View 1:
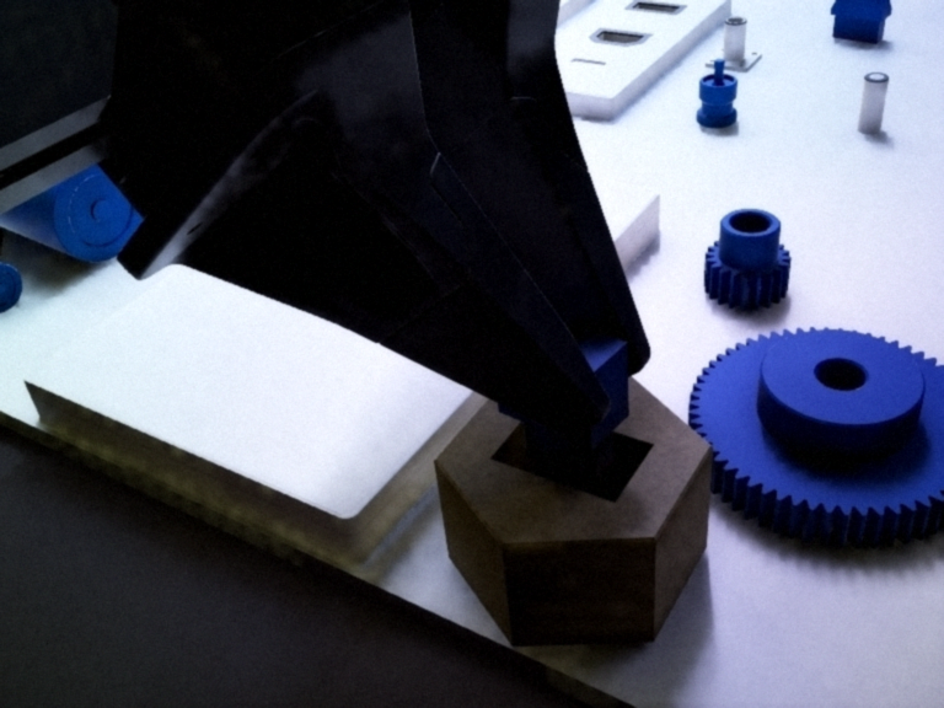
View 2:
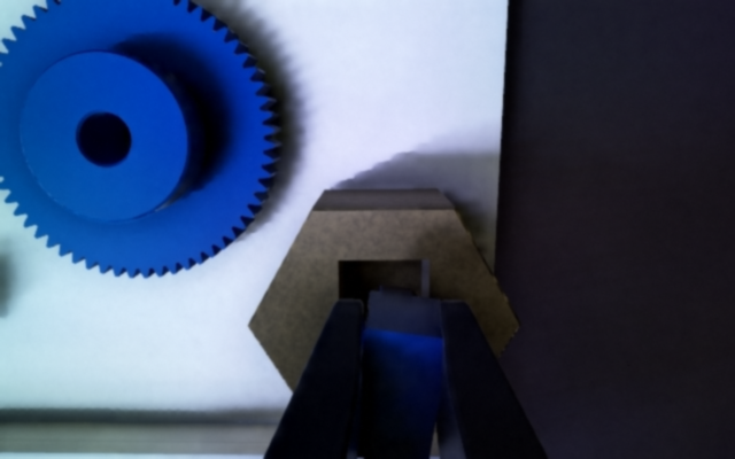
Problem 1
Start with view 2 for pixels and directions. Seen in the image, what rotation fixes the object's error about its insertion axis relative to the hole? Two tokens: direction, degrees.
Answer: anticlockwise 8

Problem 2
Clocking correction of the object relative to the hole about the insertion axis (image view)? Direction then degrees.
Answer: CCW 8 deg

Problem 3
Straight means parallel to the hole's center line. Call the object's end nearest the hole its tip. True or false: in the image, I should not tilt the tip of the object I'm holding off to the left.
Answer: False

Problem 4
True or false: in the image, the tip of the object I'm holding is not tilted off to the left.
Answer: True

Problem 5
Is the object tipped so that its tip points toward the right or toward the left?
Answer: Its tip points toward the right.

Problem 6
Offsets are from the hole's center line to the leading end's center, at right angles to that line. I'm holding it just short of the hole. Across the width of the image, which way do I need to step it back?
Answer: To the left.

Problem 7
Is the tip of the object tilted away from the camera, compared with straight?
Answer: No

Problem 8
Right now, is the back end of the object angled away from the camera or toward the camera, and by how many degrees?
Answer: Away from the camera, 2 degrees

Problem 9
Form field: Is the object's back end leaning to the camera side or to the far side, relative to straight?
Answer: The back end leans 2° to the far side.
